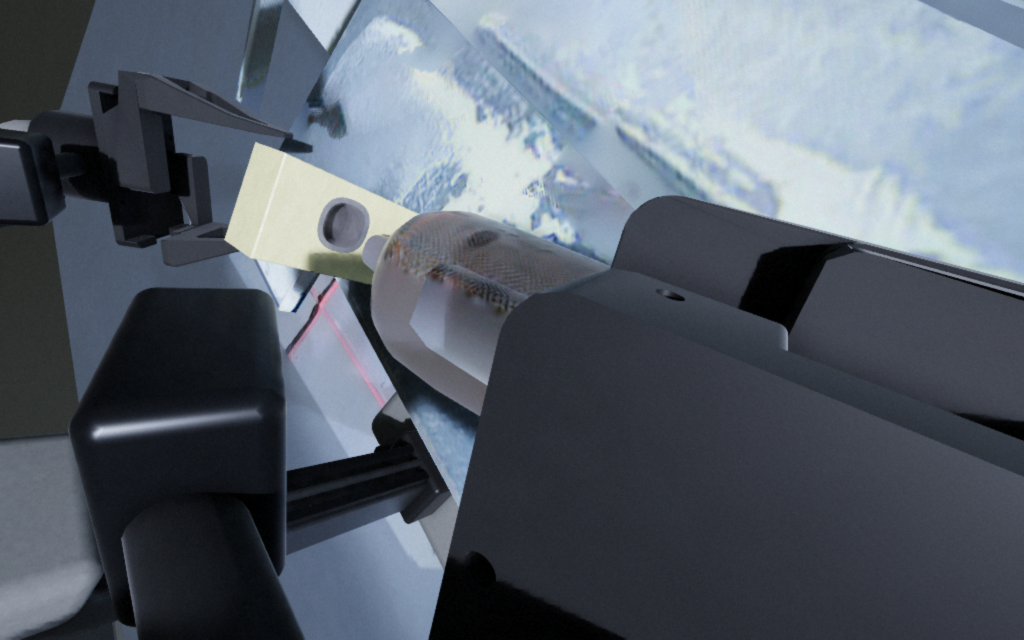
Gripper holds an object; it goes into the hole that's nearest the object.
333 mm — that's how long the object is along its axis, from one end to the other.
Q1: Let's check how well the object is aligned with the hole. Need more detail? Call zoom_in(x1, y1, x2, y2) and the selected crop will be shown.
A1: zoom_in(280, 140, 470, 330)
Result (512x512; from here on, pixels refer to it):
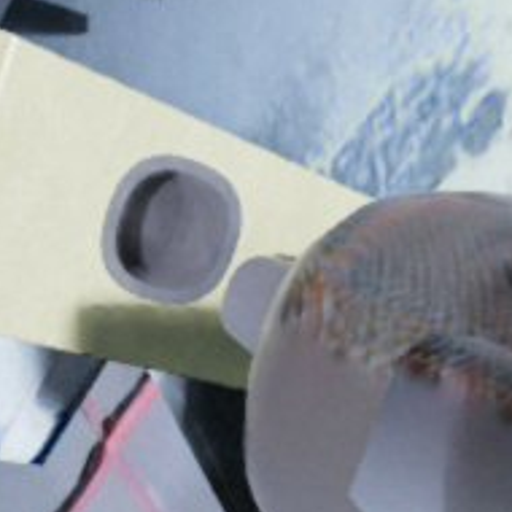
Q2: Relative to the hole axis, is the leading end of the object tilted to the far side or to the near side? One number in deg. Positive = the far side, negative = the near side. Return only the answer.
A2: -1
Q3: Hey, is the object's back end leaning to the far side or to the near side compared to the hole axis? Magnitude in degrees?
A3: 1 degree to the far side
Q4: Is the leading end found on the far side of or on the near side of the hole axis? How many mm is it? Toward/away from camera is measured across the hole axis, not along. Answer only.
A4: 10 mm to the far side
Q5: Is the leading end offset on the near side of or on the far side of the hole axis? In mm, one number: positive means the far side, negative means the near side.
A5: 10
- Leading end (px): [262, 300]
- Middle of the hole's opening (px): [174, 231]
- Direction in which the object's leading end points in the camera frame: [-0.77, -0.39, 0.51]
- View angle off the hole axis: 34 degrees
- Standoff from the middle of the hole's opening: 16 mm
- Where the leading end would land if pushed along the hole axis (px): [211, 275]
